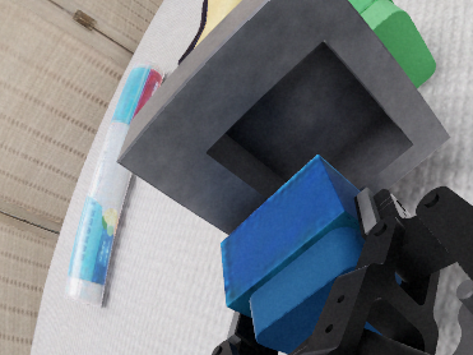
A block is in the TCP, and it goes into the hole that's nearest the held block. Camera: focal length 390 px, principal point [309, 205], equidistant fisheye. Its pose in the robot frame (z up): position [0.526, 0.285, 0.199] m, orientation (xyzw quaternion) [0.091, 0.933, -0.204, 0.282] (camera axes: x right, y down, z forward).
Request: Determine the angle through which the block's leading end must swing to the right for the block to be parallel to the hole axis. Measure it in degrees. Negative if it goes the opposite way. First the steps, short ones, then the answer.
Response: Leading end at [312, 233]
30 mm back along its center line: [328, 279]
If it were straight, that would be at [328, 279]
The difference has a component of 0.3 px to the right
At about 2.33 px/mm, that's 0.3 / 2.33 = 0.1 mm
Its tail end leans asin(0.1 / 30) = 0° that way
So: 0
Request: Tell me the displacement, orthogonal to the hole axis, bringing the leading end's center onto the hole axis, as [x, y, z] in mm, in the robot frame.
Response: [-25.6, -20.0, 31.4]
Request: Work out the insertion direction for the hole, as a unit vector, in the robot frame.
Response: [0.38, -0.89, -0.26]
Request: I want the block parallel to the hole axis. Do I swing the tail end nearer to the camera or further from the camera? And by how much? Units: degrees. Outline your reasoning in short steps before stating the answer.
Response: Leading end at [312, 233]
30 mm back along its center line: [328, 279]
If it were straight, that would be at [328, 279]
The difference has a component of 0.4 px further from the camera
At about 1.45 px/mm, that's 0.4 / 1.45 = 0.3 mm
Its tail end leans asin(0.3 / 30) = 1° that way, so its leading end points nearer to the camera
So: nearer, 1°
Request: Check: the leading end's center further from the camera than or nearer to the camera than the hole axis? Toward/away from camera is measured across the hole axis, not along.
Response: further
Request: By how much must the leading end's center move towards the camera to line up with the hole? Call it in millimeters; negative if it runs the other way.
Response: 42.4
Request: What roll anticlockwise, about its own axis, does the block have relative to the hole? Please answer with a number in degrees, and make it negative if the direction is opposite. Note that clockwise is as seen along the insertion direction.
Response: 1
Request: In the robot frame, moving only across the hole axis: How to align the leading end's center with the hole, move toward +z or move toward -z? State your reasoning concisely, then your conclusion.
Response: Move to the right ≈ 15.6 mm, along [-0.88, -0.26, -0.39]
Move further from the camera ≈ -42.4 mm, along [0.28, 0.37, -0.88]
z: 15.6 × -0.39 + -42.4 × -0.88 = 31.2 mm
So: +z
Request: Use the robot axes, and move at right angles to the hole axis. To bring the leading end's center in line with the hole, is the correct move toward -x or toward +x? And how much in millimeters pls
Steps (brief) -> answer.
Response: Move to the right ≈ 15.6 mm, along [-0.88, -0.26, -0.39]
Move further from the camera ≈ -42.4 mm, along [0.28, 0.37, -0.88]
x: 15.6 × -0.88 + -42.4 × 0.28 = -25.6 mm
So: -x, 25.6 mm
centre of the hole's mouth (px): [316, 147]
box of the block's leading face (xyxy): [219, 153, 396, 291]
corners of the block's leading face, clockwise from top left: [219, 242], [317, 153], [396, 224], [308, 291]
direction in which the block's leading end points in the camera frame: [-0.22, -0.61, 0.76]
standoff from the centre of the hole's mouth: 4.1 mm
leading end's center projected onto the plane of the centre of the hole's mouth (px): [310, 228]
